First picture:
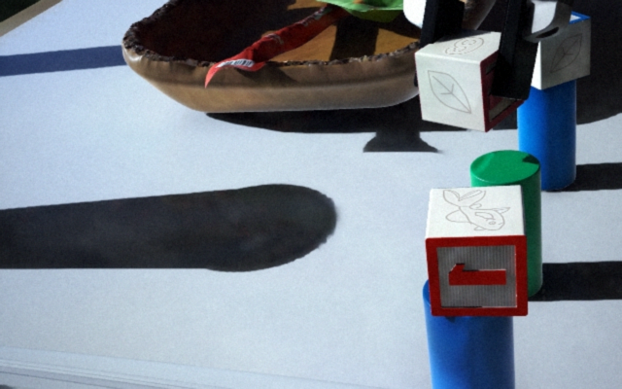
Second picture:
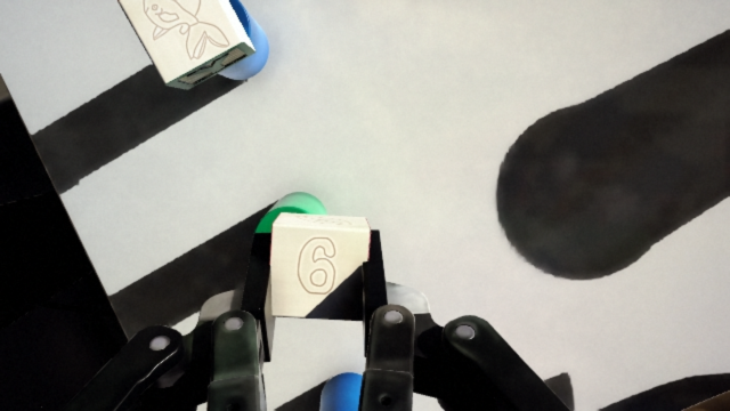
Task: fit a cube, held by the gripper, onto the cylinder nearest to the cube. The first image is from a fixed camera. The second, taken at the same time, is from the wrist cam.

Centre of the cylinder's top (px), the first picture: (505, 165)
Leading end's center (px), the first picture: (473, 112)
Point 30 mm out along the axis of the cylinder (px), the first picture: (503, 99)
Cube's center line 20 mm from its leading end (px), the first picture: (469, 67)
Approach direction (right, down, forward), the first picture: [0.14, 0.86, 0.48]
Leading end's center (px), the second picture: (320, 255)
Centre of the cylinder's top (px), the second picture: (288, 243)
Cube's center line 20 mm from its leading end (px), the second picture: (319, 267)
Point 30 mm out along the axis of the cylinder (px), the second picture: (280, 260)
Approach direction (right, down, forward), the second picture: [-0.04, -0.14, 0.99]
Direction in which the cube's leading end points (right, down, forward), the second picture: [-0.05, -0.11, 0.99]
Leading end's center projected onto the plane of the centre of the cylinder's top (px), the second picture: (322, 242)
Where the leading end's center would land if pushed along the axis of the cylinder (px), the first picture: (475, 159)
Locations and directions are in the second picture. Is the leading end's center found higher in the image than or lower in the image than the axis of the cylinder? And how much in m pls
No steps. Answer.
0.0001 m higher
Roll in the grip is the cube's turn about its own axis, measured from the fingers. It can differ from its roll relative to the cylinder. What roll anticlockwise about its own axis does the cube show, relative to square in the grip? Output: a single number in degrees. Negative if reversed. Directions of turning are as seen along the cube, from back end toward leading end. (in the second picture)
-5
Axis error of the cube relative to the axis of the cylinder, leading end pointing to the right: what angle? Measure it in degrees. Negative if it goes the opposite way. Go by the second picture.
-1
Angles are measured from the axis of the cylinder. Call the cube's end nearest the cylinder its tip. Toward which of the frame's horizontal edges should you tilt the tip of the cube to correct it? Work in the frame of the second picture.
Toward the top edge
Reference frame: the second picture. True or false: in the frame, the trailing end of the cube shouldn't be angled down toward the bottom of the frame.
False
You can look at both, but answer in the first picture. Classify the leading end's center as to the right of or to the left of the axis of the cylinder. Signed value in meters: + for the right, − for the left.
-0.0120
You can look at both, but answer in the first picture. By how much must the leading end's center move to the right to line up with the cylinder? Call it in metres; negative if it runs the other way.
+0.0120
